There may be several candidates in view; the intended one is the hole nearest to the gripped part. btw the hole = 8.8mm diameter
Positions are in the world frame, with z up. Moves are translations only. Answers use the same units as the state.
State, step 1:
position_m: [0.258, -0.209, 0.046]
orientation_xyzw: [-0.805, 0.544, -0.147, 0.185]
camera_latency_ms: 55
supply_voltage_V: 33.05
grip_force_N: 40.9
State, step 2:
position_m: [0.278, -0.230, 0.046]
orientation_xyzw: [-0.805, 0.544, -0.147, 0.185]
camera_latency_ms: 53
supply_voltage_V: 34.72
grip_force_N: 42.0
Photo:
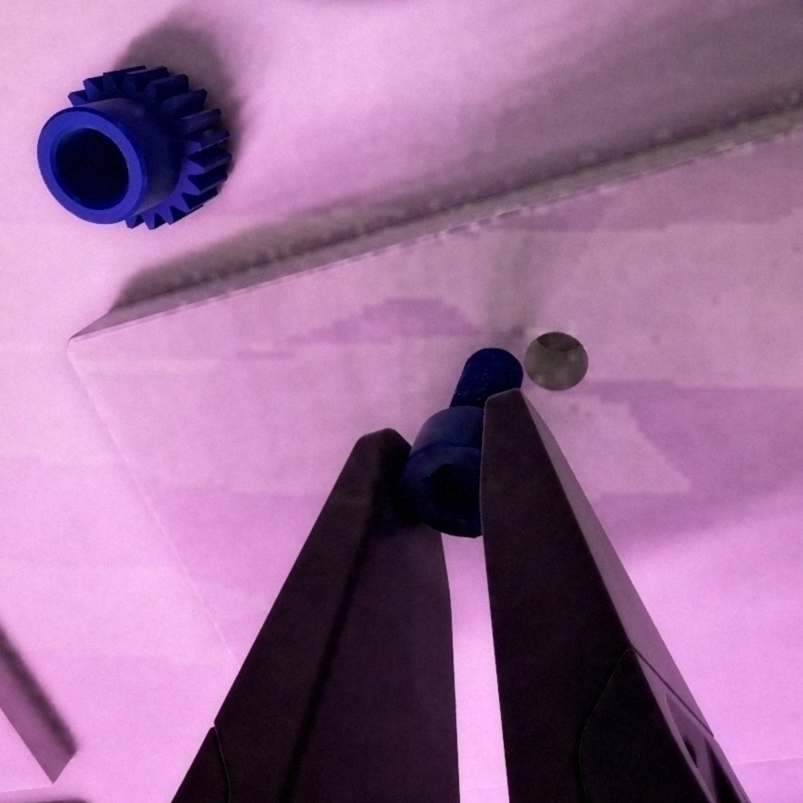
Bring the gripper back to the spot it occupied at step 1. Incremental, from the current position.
[-0.020, 0.021, 0.000]
